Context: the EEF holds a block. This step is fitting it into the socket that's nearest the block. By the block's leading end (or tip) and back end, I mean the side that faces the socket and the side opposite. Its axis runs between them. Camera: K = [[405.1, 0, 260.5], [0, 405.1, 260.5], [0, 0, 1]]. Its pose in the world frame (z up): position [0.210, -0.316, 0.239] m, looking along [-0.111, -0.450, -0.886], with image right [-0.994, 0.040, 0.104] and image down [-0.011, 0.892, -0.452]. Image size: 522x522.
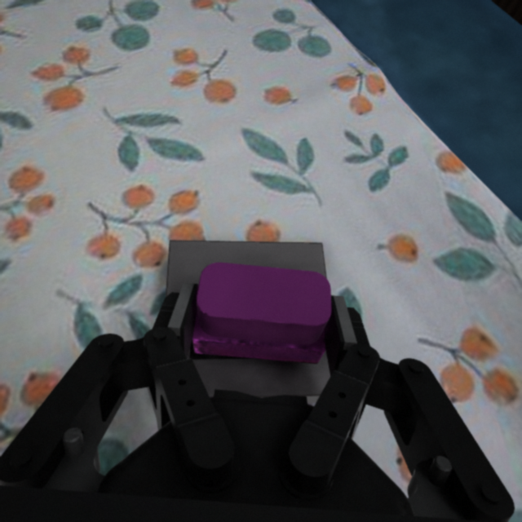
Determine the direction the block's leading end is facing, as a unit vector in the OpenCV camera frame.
[-0.08, 0.54, 0.84]

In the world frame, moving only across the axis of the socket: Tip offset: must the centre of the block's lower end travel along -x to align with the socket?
No

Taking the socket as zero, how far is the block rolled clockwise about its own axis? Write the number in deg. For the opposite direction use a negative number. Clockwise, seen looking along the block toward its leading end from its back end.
+7

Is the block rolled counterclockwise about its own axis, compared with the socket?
No

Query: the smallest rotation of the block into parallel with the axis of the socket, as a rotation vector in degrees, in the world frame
[-6, -1, 0]

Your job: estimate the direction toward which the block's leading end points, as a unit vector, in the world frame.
[-0.02, 0.11, -0.99]

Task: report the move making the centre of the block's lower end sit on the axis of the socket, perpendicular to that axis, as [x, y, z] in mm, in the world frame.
[3.6, -3.1, 0.0]

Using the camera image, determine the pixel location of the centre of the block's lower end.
[258, 329]

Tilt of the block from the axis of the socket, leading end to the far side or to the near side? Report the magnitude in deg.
Near side, 5°

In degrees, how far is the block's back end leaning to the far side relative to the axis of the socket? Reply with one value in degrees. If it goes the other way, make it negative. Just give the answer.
+5

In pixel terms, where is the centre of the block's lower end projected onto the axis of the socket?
[251, 324]

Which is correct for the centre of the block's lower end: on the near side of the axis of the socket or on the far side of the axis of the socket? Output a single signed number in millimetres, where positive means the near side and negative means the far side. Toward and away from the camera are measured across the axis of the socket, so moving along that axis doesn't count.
+1.9

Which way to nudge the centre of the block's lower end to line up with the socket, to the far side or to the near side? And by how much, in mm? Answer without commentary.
Far side, 1.9 mm

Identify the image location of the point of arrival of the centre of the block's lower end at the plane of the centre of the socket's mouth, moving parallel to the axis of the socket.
[257, 332]

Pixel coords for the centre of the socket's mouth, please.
[250, 326]

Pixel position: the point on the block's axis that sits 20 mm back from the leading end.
[261, 313]
